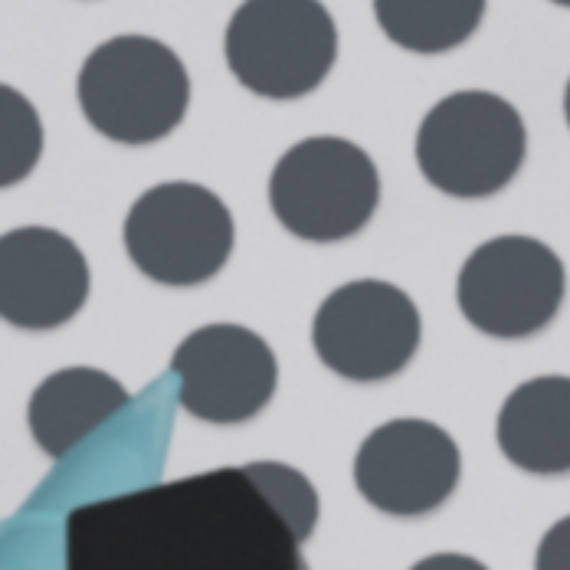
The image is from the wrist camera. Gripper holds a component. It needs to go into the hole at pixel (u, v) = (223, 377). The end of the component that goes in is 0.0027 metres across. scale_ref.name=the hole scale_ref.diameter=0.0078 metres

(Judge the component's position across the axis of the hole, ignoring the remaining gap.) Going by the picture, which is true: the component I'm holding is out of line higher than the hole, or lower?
higher
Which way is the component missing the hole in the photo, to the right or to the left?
It's missing it to the left.
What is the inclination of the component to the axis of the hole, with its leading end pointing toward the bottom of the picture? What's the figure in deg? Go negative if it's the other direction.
3.2
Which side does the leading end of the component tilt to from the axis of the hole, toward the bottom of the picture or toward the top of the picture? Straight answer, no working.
Down
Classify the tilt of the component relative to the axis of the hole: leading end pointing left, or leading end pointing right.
Right
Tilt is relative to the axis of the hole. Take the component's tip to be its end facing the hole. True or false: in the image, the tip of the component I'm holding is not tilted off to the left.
True
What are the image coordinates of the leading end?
[170, 381]
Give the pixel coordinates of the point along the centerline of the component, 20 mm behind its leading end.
[130, 445]
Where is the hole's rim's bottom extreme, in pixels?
[223, 430]
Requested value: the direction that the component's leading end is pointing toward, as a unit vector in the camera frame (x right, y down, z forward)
[0.11, -0.27, 0.96]
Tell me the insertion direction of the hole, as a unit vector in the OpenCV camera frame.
[-0.01, -0.33, 0.95]
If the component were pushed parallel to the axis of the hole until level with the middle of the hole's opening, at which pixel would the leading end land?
[171, 339]
